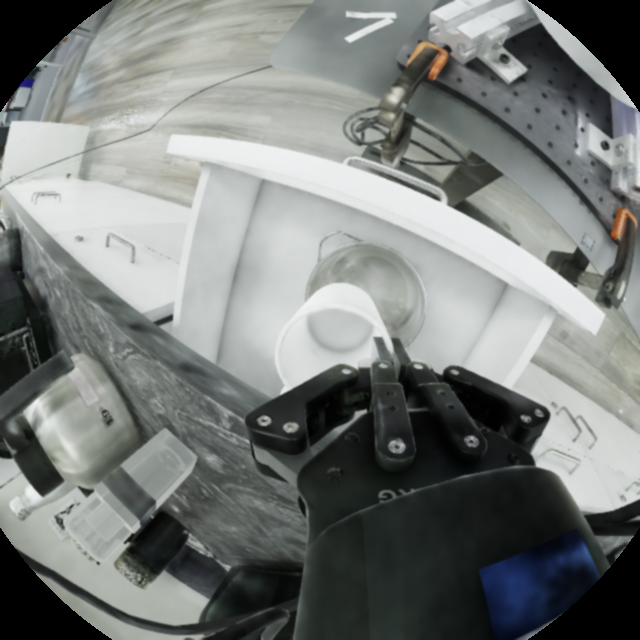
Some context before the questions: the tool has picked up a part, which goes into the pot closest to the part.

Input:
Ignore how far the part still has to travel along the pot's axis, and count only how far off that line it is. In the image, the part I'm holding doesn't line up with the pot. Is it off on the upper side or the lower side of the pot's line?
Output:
lower
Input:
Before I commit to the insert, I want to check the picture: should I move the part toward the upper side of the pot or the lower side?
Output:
Move it toward the upper side in the picture.
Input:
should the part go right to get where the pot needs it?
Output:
yes
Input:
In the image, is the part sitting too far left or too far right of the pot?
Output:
Left
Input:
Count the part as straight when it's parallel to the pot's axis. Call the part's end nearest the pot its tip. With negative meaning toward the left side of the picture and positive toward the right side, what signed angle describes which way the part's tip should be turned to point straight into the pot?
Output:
+10°
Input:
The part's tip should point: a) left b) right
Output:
b
